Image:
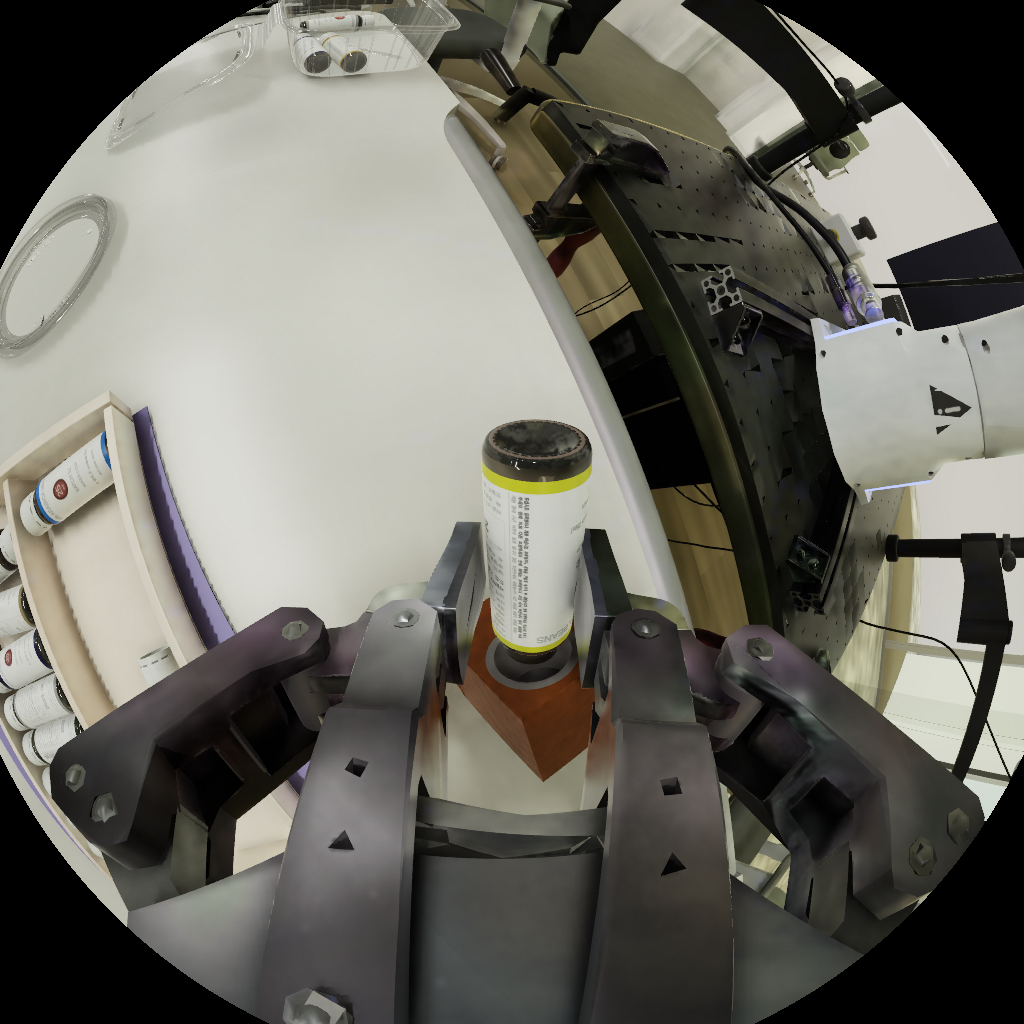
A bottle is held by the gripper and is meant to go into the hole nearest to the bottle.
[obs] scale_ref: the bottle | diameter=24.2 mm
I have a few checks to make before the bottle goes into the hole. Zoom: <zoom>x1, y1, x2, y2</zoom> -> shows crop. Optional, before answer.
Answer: <zoom>320, 380, 690, 750</zoom>
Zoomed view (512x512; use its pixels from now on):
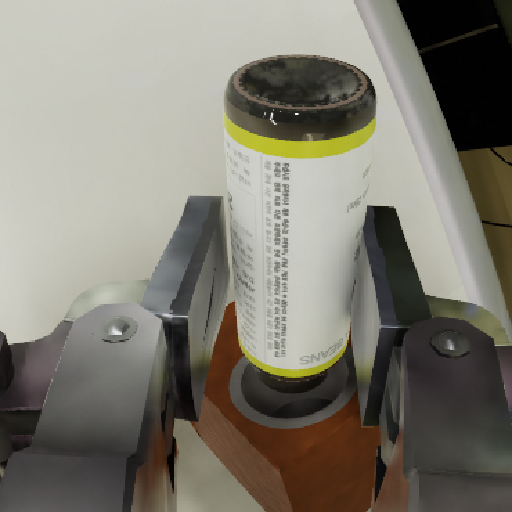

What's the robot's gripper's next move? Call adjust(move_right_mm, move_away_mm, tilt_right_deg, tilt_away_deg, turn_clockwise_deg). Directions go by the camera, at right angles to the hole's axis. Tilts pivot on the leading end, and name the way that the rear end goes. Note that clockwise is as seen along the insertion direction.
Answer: adjust(-0.4, 0.3, -9, 10, 0)

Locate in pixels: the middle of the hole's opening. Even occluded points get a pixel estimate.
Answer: (293, 376)

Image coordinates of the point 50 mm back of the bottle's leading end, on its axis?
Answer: (297, 186)

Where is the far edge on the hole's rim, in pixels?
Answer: (285, 341)

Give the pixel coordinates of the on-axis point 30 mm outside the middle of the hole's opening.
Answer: (270, 279)

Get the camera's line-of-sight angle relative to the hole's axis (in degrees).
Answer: 43°

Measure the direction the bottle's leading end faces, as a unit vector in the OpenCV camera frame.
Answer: [0.01, 0.82, 0.57]

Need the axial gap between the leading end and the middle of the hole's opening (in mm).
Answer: 5.4 mm

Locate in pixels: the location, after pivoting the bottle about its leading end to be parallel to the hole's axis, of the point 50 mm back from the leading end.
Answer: (247, 170)

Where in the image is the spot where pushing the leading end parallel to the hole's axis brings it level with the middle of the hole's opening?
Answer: (295, 376)
